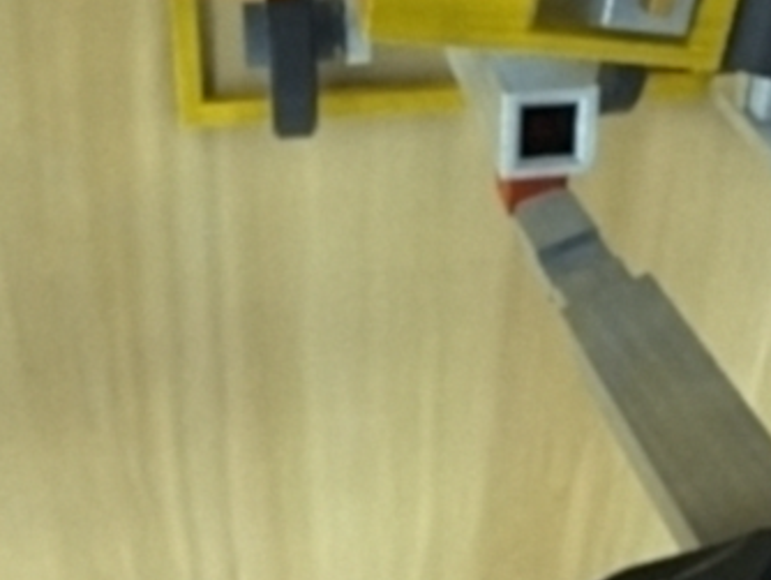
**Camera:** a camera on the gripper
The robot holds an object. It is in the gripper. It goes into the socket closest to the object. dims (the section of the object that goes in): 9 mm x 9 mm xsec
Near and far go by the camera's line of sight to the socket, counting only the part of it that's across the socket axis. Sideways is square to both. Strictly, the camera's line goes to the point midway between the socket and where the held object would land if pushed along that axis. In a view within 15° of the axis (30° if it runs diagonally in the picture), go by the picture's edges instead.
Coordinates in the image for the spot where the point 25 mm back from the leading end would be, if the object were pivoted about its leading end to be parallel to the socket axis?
(589, 311)

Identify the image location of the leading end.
(541, 213)

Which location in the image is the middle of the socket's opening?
(550, 133)

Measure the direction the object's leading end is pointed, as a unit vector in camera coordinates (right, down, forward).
[-0.32, -0.45, 0.83]

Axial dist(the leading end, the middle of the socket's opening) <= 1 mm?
no

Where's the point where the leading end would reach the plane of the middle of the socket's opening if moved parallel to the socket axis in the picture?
(517, 163)

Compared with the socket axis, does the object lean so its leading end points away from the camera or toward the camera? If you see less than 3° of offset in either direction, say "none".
none

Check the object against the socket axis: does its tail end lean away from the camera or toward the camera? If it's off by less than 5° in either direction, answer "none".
none

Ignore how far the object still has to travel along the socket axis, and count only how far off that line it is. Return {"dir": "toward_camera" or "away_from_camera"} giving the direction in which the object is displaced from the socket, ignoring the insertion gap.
{"dir": "away_from_camera"}

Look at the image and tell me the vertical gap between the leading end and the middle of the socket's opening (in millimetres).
15.6 mm

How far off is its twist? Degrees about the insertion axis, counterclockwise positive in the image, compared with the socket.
+17.3

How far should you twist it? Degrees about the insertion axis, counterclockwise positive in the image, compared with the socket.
-17.3

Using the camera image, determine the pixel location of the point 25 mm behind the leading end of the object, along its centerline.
(600, 304)

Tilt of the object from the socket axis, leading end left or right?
left

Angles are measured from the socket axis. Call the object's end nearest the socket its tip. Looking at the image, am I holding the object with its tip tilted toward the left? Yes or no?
Yes
